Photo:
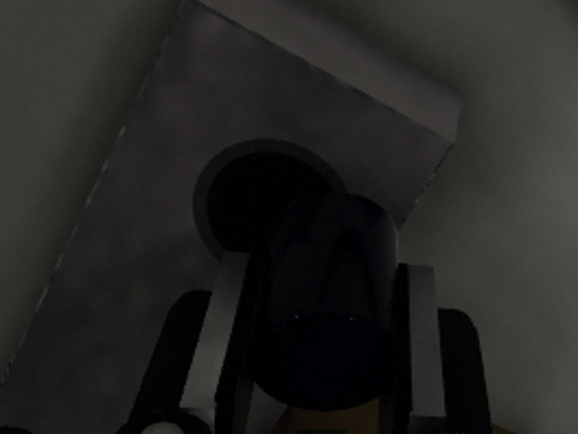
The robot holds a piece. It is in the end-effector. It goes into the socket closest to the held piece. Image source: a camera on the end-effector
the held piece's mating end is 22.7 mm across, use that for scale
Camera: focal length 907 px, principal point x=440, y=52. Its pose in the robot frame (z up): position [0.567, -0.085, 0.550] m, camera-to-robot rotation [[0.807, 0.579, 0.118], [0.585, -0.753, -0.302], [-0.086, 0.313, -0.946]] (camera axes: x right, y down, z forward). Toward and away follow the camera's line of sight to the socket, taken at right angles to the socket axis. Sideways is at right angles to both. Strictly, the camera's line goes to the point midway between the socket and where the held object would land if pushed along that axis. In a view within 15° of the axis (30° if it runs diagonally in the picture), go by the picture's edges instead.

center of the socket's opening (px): x=272, y=214
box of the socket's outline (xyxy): [206, 151, 340, 273]
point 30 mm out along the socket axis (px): x=220, y=310
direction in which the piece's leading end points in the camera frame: [-0.05, -0.56, 0.83]
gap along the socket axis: 6.7 mm
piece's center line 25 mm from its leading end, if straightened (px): x=299, y=324
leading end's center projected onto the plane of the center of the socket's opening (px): x=340, y=219
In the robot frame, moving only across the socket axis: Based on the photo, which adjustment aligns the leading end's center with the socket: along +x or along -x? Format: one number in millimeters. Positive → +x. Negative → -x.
-10.3
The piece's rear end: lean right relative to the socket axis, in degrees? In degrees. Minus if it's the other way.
+14
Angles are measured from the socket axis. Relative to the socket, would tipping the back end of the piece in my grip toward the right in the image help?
No
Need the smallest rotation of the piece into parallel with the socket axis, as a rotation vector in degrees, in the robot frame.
[-8, -16, 0]
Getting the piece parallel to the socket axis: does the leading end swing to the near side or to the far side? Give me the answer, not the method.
far side
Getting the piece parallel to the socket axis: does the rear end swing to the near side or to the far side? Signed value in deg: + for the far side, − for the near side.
-11
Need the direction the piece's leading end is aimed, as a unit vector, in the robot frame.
[-0.27, 0.14, -0.95]
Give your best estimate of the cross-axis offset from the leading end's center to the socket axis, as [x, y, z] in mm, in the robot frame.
[-10.3, -6.9, 0.0]
